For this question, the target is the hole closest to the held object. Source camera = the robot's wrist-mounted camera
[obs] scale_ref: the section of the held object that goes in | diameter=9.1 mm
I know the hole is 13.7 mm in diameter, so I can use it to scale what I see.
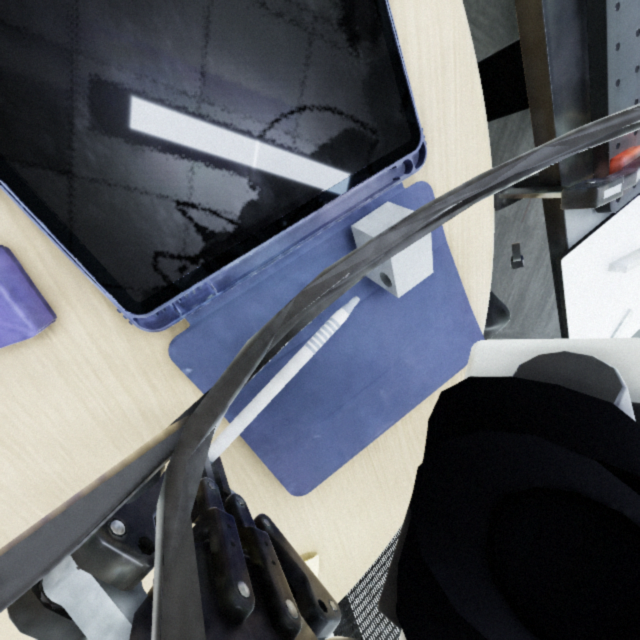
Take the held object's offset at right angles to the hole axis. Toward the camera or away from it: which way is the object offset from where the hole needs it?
Toward
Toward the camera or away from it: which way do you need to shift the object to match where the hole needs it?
Away
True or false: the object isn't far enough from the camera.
True
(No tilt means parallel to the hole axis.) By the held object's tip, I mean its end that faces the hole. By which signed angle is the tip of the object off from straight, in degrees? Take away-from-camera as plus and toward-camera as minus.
+2°
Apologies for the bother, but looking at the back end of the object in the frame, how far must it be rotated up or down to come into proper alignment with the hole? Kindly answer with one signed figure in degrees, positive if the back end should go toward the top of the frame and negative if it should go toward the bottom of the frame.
+11°
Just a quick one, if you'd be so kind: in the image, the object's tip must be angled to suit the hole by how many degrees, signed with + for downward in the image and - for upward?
+11°
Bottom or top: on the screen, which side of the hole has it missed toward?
top
